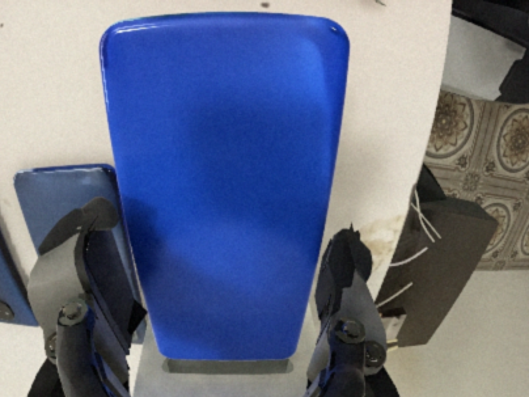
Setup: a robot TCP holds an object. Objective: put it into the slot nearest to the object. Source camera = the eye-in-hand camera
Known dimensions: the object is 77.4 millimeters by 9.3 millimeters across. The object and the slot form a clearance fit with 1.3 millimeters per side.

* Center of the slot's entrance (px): (227, 366)
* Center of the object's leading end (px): (227, 357)
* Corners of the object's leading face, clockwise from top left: (168, 351), (286, 351), (287, 361), (166, 360)
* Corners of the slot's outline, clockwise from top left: (163, 356), (292, 357), (294, 373), (160, 372)
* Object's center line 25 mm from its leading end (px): (226, 330)
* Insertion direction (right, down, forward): [-0.01, 0.80, 0.60]
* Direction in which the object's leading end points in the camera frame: [0.00, 0.79, 0.62]
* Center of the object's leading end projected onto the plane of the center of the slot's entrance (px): (227, 368)
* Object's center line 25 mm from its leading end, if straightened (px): (227, 329)
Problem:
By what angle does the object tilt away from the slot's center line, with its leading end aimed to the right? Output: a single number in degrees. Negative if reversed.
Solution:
1
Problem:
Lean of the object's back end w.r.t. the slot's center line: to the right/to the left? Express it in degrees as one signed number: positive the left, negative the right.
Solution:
1
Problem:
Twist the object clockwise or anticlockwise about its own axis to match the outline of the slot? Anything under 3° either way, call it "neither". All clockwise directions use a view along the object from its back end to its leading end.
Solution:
neither
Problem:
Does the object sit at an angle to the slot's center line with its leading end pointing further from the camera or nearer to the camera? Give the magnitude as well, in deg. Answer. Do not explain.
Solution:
Further, 1°
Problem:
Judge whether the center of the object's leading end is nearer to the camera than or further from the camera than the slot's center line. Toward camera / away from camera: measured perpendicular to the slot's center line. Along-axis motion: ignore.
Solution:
Nearer
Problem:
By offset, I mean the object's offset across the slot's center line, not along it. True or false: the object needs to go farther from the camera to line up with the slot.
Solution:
True
